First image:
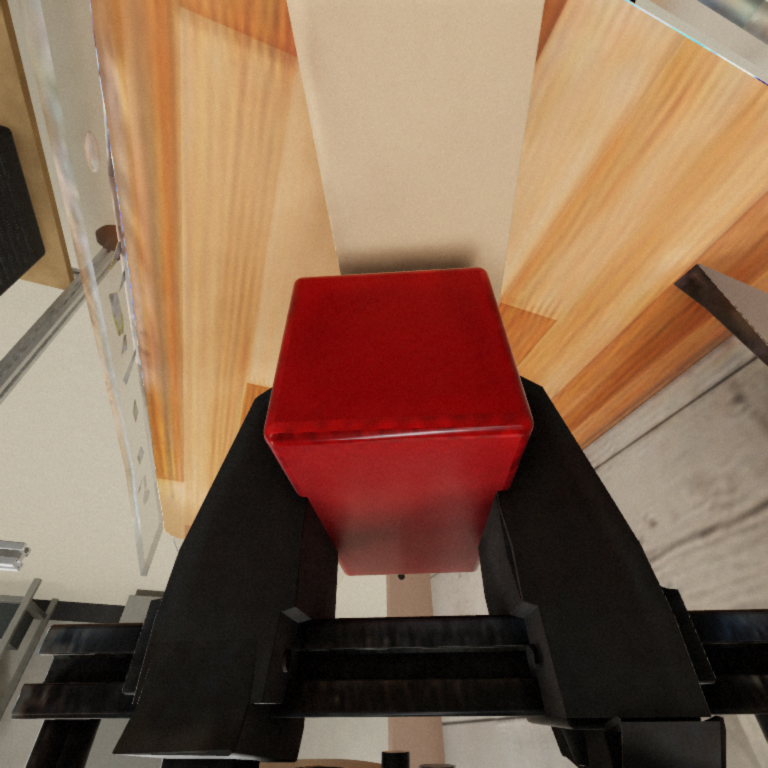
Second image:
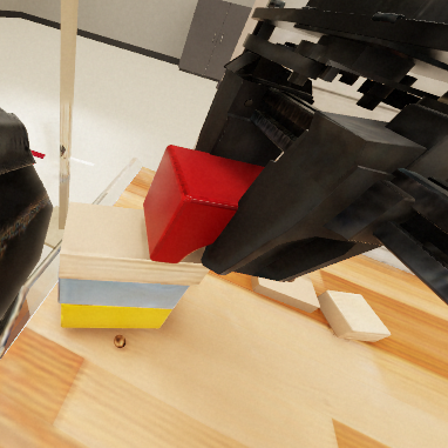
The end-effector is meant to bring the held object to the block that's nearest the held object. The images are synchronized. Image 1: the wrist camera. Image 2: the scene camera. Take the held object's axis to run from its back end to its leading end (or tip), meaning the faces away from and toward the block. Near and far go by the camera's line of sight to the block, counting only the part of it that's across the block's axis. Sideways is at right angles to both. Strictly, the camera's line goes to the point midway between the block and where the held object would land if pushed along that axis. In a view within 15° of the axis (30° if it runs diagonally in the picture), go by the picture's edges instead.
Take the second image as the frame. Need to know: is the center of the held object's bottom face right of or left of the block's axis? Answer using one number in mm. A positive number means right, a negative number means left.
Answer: 29.6
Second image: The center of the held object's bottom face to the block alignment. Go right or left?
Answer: left
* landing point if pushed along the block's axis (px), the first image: (398, 372)
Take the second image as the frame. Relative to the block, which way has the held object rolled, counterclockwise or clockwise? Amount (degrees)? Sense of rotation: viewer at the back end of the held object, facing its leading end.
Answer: clockwise, 0.6 degrees
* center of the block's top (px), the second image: (137, 231)
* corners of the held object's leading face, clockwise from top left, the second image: (140, 204), (261, 224), (296, 280), (148, 262)
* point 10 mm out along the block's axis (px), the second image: (143, 214)
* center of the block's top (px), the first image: (421, 237)
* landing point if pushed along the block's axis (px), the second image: (209, 248)
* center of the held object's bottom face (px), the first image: (398, 389)
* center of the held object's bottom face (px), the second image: (214, 240)
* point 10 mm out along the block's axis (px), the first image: (426, 271)
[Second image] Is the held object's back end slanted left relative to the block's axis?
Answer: no
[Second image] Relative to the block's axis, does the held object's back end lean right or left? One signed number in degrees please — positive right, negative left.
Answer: 3.0
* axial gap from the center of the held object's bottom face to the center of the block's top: 5.1 mm
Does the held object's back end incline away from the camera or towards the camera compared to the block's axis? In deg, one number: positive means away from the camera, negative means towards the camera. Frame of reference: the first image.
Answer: 3.3
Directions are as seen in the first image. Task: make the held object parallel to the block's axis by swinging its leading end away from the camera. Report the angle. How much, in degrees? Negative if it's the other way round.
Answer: 3.3
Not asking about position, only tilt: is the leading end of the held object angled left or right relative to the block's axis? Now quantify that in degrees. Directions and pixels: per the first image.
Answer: right, 0.5 degrees
